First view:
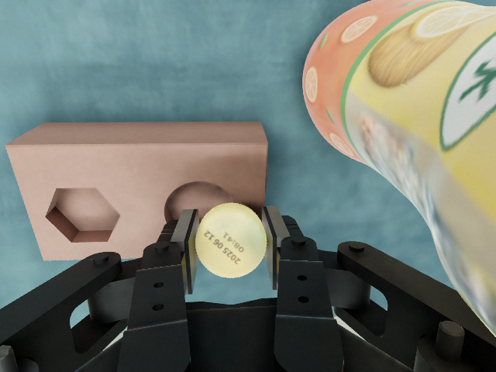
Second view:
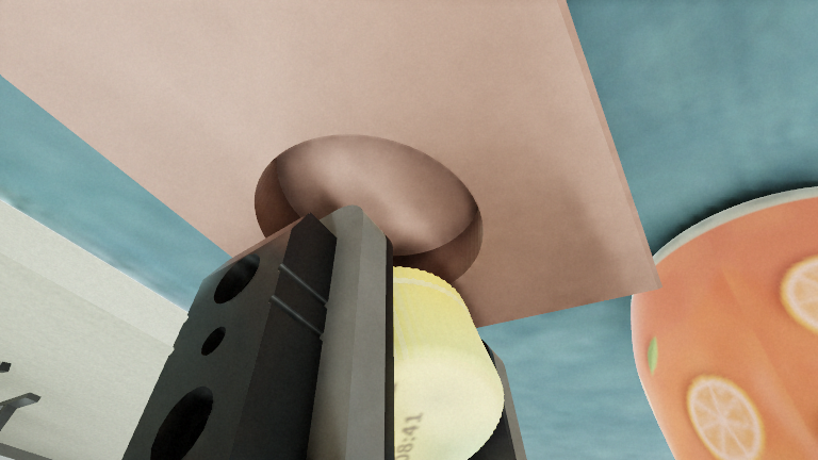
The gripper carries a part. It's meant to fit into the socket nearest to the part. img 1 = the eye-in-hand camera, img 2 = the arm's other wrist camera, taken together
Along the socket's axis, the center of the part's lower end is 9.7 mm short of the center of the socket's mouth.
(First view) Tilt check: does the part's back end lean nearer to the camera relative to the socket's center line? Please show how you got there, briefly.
If it were straight, the part would be seen about 35° from end-on
It's seen about 11° from end-on
Its back end leans 35 - 11 = 24° nearer to the camera, so its leading end points further from the camera
Answer: yes
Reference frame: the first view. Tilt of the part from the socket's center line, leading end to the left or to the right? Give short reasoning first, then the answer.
Leading end at (231,235)
10 mm back along its center line: (231,240)
If it were straight, that would be at (231,248)
The difference has a component of 0.8 px to the left
At about 2.3 px/mm, that's 0.8 / 2.3 = 0.3 mm
Its back end leans asin(0.3 / 10) = 2° that way, so its leading end points to the right
Answer: right
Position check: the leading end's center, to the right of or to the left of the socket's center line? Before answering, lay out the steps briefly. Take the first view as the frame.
Leading end at (231,235), socket at (200,213)
Gap along the axis ≈ 9.7 mm
Pushed straight in, it lands at (230,224)
Its miss has a component of 30.7 px to the right
Scale that way ≈ 2.07 px/mm
Offset = 30.7 / 2.07 = 14.8 mm
Answer: right
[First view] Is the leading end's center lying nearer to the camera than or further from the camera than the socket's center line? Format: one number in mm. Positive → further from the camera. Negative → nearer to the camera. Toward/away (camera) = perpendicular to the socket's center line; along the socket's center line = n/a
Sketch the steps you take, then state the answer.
The first view: leading end at (231,235), socket at (200,213)
The second view: leading end at (377,342), socket at (367,231)
Let g be the gap along the axis, d the offset away from the first view's camera, and s the offset to the right in the first view
s ≈ 14.8 mm
In the first view it looks 8.3 mm out along the axis: 0.53 g + 0.85 d - 0.07 s = 8.3
In the second view it looks 5.8 mm across the axis (right is positive): -0.76 d + 0.66 s = 5.8
Solving: g = 9.2 mm, d = 5.2 mm
Answer: 5.2
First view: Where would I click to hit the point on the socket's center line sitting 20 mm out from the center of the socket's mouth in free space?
(197,238)
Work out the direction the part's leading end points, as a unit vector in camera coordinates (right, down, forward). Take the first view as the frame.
[-0.05, -0.05, 1.00]
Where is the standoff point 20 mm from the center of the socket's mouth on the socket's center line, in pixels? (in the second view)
(338,351)
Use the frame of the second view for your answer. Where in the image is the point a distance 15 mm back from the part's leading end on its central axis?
(397,425)
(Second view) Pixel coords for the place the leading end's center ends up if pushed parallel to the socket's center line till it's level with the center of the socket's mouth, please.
(386,293)
